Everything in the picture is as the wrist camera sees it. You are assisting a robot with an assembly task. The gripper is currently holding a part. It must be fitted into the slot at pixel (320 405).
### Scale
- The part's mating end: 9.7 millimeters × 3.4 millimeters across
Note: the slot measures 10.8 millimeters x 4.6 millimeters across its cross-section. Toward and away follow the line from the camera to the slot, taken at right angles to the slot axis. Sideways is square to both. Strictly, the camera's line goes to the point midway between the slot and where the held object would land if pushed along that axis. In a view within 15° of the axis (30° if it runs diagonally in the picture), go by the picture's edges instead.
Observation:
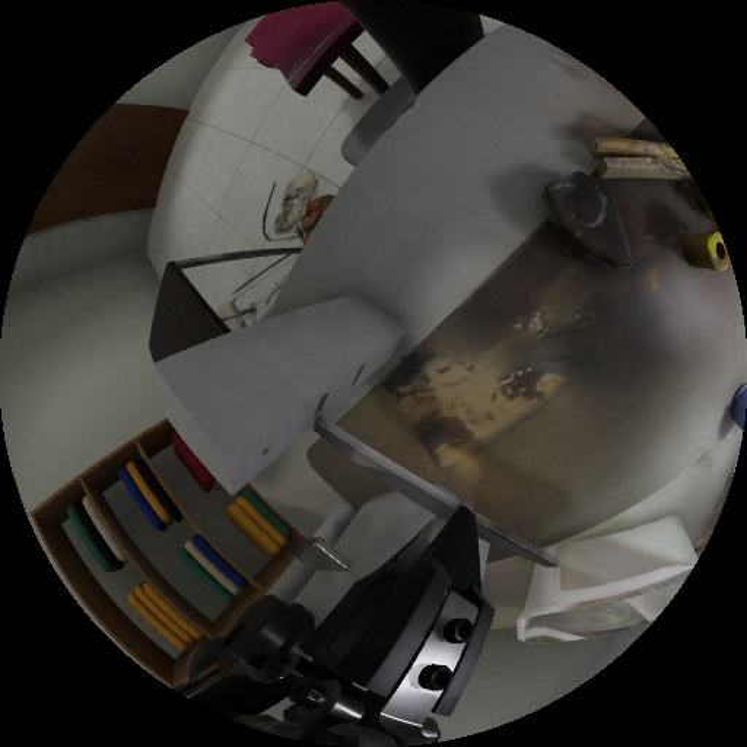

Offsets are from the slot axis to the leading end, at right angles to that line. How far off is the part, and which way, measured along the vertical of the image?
4.7 mm toward the bottom
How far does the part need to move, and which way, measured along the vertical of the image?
4.7 mm toward the top
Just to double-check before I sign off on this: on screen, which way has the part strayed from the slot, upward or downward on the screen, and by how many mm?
Downward, 4.7 mm
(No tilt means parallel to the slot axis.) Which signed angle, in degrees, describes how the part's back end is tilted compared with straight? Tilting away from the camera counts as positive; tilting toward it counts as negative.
-3°
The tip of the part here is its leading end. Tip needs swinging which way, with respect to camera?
Toward the camera.
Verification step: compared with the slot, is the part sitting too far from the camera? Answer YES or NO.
YES
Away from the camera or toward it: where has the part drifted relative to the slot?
Away from it
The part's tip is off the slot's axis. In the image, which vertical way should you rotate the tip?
Up
